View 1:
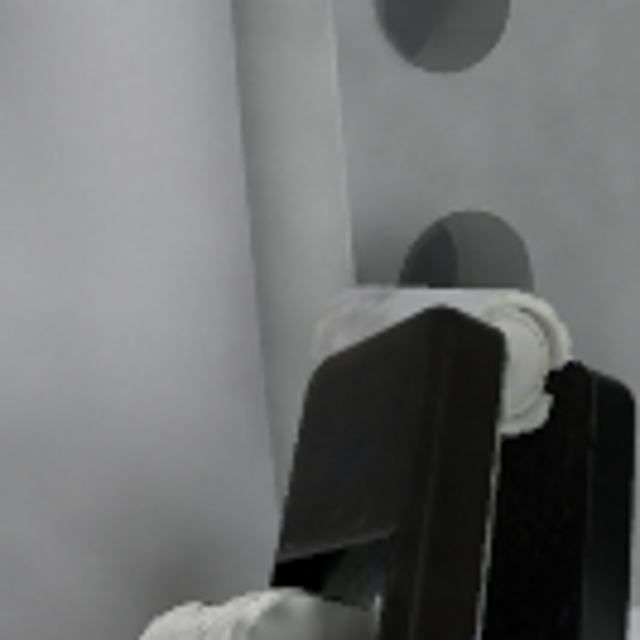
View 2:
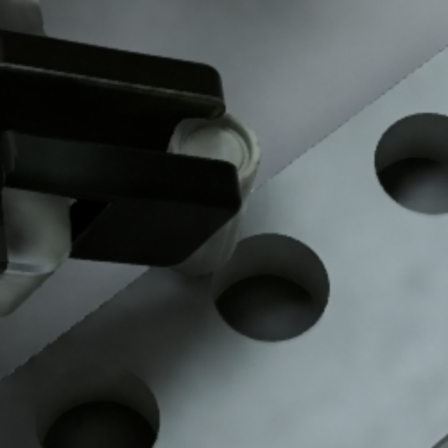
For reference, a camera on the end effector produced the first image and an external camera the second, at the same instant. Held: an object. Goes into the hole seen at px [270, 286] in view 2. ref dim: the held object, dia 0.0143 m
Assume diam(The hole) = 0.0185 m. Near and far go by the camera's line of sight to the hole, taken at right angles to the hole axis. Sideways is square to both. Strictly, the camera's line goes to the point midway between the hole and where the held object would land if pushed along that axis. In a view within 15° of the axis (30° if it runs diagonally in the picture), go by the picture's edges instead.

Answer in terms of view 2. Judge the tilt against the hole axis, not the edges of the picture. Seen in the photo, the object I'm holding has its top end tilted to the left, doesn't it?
No
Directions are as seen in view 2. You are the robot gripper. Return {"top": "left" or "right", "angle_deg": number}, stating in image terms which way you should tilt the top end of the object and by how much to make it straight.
{"top": "left", "angle_deg": 7}
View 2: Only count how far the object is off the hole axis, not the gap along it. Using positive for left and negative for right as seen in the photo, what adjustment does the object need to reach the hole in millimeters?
-12.9 mm
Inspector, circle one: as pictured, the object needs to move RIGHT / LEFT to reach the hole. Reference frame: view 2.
Right
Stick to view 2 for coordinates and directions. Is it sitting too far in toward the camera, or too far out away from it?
Too far out away from it
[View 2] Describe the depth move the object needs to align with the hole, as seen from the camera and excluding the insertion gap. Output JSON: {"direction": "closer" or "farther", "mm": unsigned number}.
{"direction": "closer", "mm": 7.3}
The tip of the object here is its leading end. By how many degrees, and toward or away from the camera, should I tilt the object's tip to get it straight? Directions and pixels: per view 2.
4 degrees, away from the camera.
